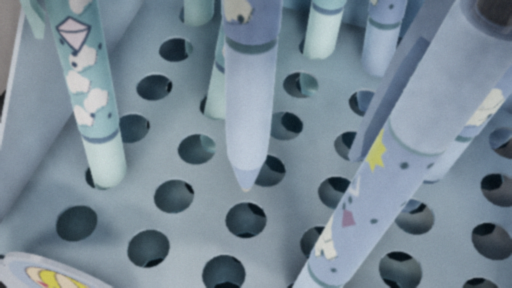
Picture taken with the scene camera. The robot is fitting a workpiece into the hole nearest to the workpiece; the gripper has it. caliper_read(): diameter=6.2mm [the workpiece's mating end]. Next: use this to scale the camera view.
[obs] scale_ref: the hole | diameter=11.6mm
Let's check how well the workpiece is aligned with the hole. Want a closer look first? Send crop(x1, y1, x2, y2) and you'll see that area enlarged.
crop(170, 100, 340, 270)
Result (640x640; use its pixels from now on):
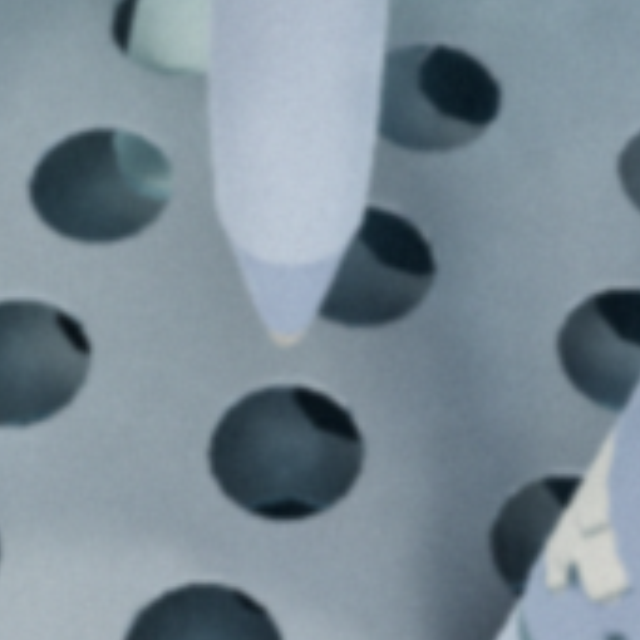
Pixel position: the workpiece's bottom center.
(286, 332)
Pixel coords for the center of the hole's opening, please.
(285, 448)
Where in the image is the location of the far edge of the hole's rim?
(282, 378)
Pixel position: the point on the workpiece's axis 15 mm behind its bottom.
(291, 193)
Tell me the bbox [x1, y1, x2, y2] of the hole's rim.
[208, 379, 363, 520]
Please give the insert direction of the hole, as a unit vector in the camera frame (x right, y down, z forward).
[0.01, 0.55, 0.84]
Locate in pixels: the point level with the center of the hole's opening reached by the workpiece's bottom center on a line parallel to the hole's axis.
(292, 449)
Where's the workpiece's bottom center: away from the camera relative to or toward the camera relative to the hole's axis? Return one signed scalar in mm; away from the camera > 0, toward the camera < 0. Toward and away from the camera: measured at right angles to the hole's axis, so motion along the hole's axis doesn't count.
0
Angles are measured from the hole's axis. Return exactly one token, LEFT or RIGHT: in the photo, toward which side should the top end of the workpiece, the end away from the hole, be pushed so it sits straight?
LEFT
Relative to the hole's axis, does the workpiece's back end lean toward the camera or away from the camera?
Away
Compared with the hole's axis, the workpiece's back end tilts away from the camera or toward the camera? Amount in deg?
6° away
